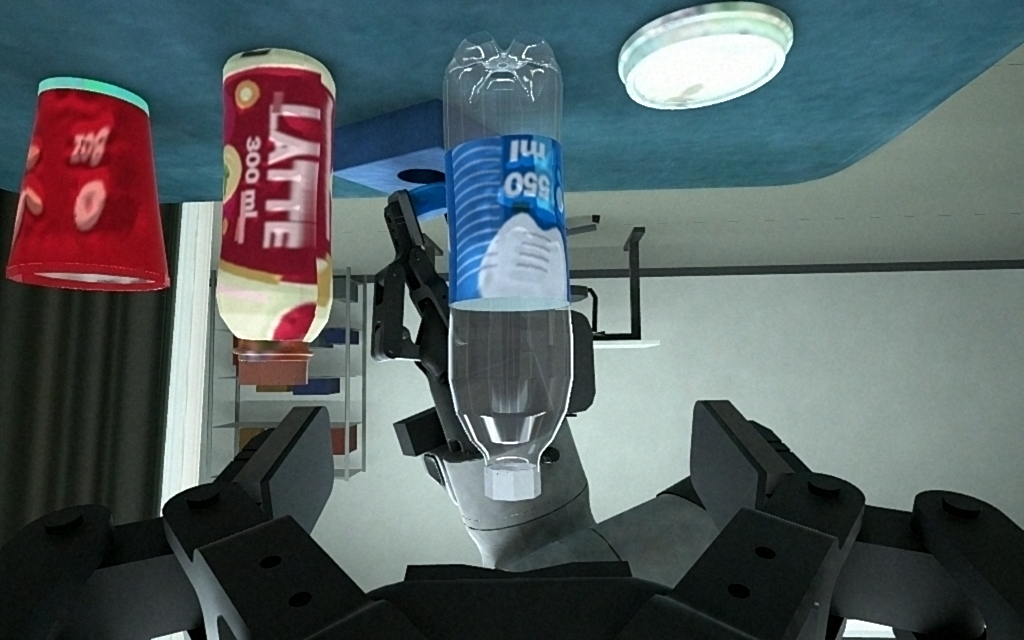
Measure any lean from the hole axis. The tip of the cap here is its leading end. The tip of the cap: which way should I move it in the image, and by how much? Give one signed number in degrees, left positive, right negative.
-19°

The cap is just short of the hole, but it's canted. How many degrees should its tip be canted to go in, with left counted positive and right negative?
-19°

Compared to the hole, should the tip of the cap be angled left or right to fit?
Right.
